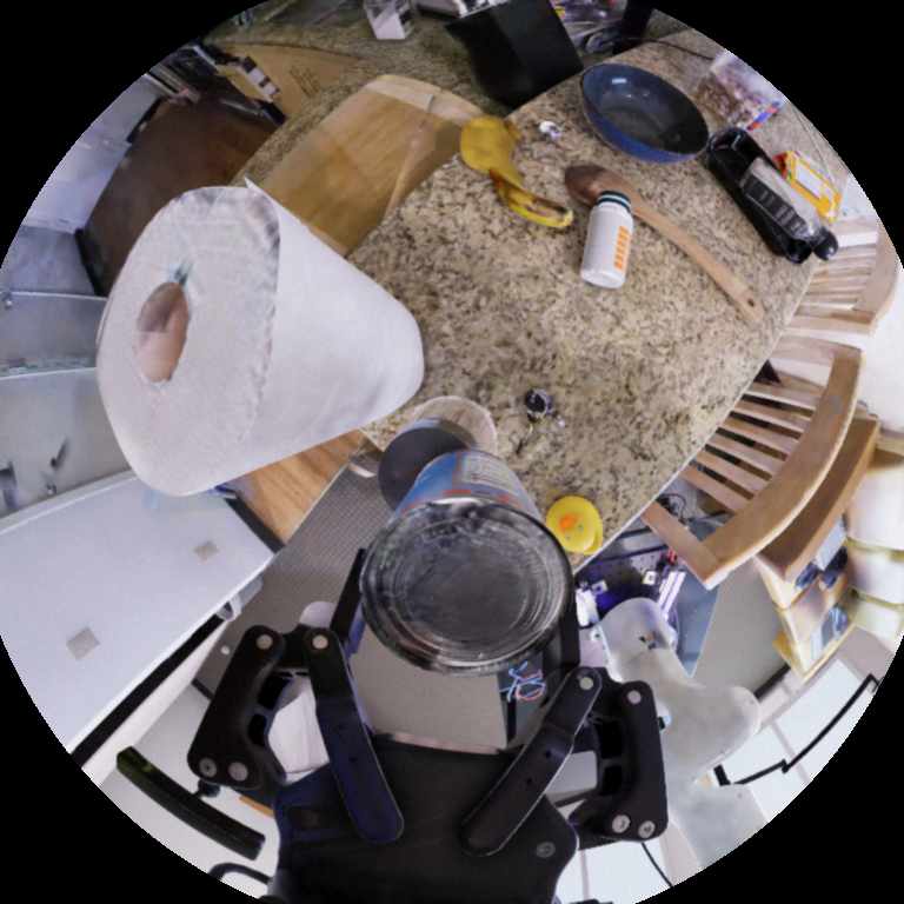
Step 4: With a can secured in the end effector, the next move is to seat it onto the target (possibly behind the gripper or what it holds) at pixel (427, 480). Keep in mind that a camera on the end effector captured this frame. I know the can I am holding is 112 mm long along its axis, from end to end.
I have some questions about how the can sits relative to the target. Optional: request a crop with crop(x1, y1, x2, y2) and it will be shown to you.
crop(330, 340, 680, 690)
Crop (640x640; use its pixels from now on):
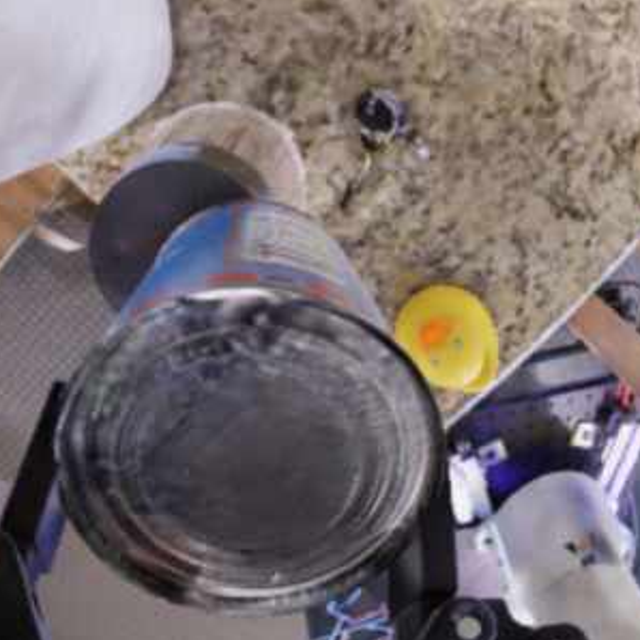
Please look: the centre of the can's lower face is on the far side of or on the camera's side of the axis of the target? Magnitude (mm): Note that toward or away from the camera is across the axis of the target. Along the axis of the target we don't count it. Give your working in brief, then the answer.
Leading end at (252, 304), target at (178, 256)
Gap along the axis ≈ 13.6 mm
Pushed straight on, it lands at (255, 290)
Its miss has a component of 5.5 px away from the camera
Scale that way ≈ 2.52 px/mm
Offset = 5.5 / 2.52 = 2.2 mm
So: Far side, 2.2 mm
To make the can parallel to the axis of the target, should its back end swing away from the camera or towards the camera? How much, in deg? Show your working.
Leading end at (252, 304)
50 mm back along its center line: (251, 357)
If it were straight, that would be at (241, 368)
The difference has a component of 13.6 px towards the camera
At about 3.21 px/mm, that's 13.6 / 3.21 = 4.2 mm
Its back end leans asin(4.2 / 50) = 5° that way, so its leading end points away from the camera
So: Away, 5 deg
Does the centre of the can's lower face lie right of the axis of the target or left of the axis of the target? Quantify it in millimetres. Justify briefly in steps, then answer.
Leading end at (252, 304), target at (178, 256)
Gap along the axis ≈ 13.6 mm
Pushed straight on, it lands at (255, 290)
Its miss has a component of 84.2 px right
Scale that way ≈ 2.67 px/mm
Offset = 84.2 / 2.67 = 31.5 mm
So: Right, 31.5 mm
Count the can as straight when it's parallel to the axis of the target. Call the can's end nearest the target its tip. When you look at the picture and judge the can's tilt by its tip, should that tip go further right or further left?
The tip should go further right.
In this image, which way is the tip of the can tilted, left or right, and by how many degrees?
Left, 2 degrees
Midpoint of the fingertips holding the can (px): (250, 410)
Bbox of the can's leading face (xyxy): [148, 199, 357, 399]
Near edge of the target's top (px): (210, 166)
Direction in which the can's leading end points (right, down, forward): [0.05, -0.14, 0.99]
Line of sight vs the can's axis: 17 deg
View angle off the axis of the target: 20 deg
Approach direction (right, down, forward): [0.11, -0.21, 0.97]
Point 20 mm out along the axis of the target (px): (168, 272)
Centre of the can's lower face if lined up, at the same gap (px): (171, 267)
